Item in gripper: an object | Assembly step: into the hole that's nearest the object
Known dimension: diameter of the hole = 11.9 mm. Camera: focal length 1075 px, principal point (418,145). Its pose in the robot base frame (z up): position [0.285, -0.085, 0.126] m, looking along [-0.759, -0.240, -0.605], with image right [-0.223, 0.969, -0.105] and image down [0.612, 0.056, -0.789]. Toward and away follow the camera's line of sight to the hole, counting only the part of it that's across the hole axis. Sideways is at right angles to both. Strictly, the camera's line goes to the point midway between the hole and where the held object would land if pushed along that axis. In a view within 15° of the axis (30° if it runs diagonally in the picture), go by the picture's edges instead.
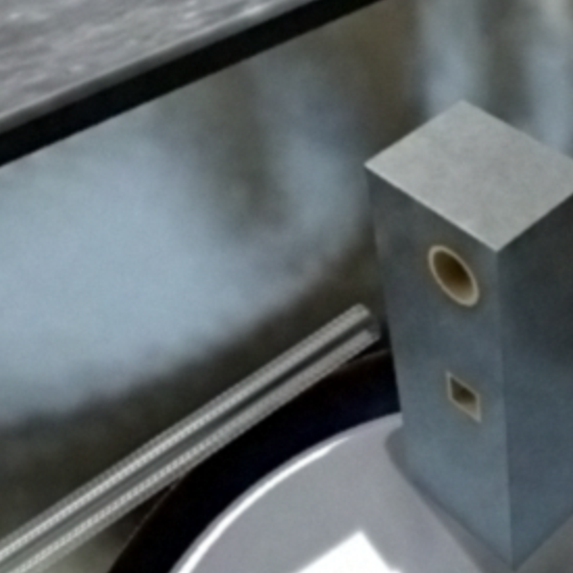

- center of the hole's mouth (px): (453,275)
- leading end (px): (368,321)
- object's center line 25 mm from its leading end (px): (267,389)
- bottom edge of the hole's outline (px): (470,299)
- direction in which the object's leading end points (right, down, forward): [0.73, -0.43, 0.53]
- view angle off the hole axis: 63°
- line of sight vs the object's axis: 65°
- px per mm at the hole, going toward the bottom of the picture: 5.0
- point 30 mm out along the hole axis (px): (340,361)
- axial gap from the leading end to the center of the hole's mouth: 18 mm
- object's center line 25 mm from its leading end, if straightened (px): (269,395)
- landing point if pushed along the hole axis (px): (432,273)

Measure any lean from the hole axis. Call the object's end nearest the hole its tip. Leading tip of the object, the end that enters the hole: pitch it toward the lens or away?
Toward the lens

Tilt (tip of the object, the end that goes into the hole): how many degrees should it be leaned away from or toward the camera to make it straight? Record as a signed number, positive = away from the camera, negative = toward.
-3°

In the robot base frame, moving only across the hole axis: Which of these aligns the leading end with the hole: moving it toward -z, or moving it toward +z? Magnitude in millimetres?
3 mm +z

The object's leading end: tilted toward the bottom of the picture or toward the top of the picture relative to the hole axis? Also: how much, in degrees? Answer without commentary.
2° down

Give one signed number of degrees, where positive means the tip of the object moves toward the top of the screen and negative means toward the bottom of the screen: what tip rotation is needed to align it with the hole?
2

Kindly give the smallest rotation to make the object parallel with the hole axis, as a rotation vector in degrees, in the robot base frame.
[2, 3, 0]

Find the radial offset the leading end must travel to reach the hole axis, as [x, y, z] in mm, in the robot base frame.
[3.6, 5.4, 3.4]

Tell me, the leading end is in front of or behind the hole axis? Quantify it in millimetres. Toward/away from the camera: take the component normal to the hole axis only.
7 mm behind

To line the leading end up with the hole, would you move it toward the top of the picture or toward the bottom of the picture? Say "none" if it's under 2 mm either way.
down

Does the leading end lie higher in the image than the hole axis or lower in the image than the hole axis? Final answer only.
higher
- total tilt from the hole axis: 4°
